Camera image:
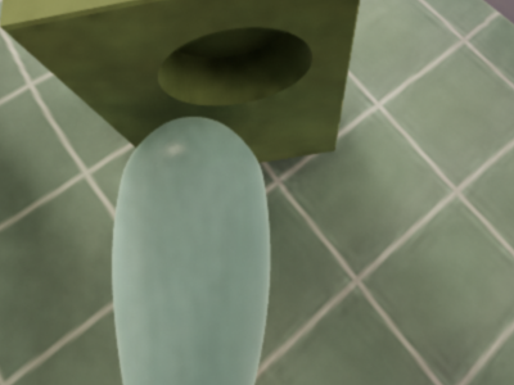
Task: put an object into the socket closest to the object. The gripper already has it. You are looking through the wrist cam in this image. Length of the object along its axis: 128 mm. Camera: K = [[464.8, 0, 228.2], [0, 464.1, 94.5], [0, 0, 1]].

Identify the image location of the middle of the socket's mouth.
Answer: [233, 72]
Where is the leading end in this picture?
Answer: [194, 119]
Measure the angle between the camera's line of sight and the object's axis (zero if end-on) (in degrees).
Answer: 73°
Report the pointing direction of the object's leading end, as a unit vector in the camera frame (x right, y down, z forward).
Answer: [0.00, -0.94, 0.34]
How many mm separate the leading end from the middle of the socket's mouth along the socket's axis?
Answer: 3.1 mm
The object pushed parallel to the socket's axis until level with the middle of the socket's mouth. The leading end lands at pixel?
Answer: [193, 106]
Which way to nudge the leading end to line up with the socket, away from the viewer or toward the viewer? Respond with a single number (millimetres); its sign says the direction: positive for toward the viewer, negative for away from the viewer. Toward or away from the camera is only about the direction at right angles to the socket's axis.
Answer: 14.2
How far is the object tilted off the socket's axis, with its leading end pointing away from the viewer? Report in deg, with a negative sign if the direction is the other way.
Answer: -5
